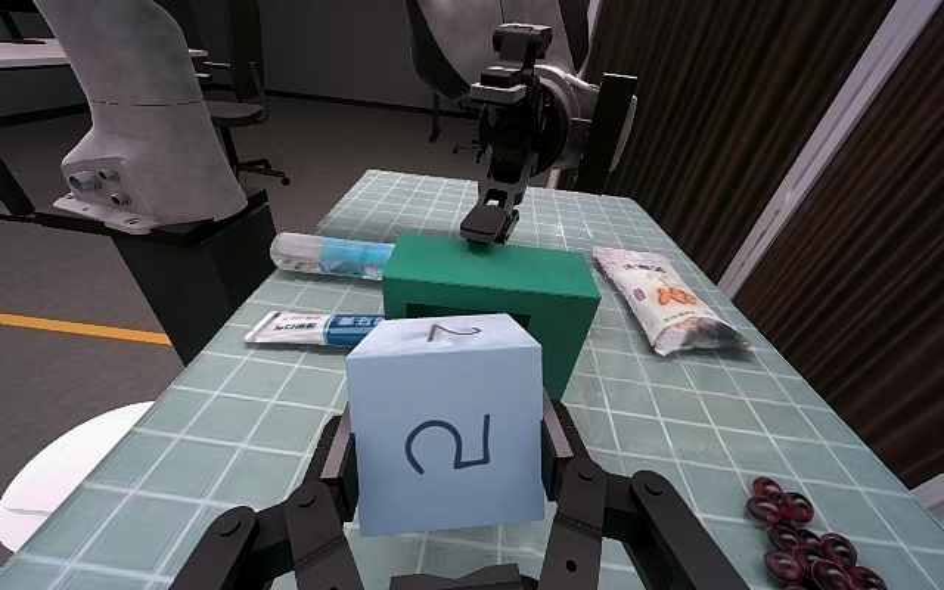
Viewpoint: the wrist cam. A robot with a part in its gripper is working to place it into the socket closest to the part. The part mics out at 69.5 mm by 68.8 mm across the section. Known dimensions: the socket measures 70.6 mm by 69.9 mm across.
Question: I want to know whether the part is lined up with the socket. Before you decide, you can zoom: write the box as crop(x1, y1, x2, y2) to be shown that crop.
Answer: crop(180, 170, 600, 590)
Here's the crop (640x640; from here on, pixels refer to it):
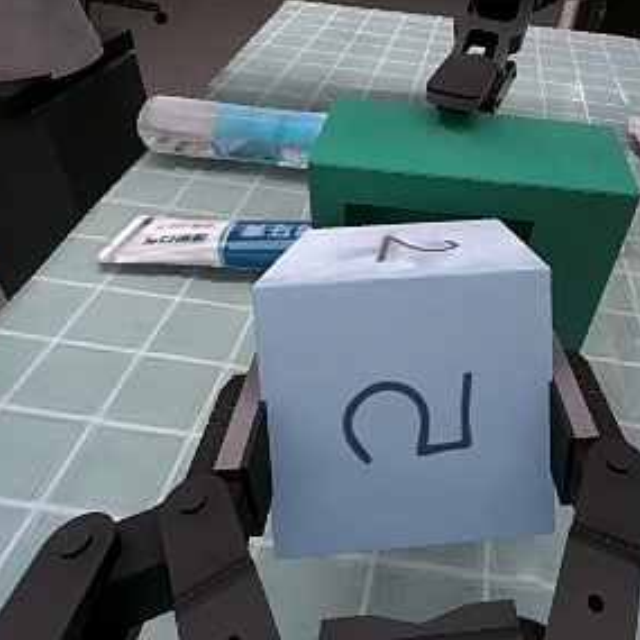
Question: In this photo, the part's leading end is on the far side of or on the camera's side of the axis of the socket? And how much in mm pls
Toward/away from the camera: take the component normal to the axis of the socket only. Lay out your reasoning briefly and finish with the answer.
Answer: Leading end at (408, 315), socket at (432, 278)
Gap along the axis ≈ 23.1 mm
Pushed straight in, it lands at (414, 270)
Its miss has a component of 5.8 px towards the camera
Scale that way ≈ 1.75 px/mm
Offset = 5.8 / 1.75 = 3.3 mm
=> Camera's side, 3.3 mm
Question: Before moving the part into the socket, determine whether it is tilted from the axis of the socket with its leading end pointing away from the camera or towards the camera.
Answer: Away
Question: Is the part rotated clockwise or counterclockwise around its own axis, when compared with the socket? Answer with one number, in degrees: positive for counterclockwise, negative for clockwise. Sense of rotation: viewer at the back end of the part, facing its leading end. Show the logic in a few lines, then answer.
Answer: Across its leading end, its midline runs from (313, 321) to (501, 309)
Matched to the socket, that would run from (313, 309) to (501, 320)
So it's rolled about 7° counterclockwise
=> 7
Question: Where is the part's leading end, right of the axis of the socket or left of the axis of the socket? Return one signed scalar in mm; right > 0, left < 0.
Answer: -7.6
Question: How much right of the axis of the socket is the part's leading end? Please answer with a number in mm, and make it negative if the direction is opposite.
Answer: -7.6
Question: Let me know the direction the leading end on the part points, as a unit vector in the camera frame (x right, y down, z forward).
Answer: [-0.07, -0.11, 0.99]
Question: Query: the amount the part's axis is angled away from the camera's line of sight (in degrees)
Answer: 20°
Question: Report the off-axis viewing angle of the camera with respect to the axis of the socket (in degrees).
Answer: 46°
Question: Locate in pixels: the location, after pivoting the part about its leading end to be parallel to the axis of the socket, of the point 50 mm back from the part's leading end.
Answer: (392, 448)
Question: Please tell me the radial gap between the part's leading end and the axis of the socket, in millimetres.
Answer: 8.3 mm
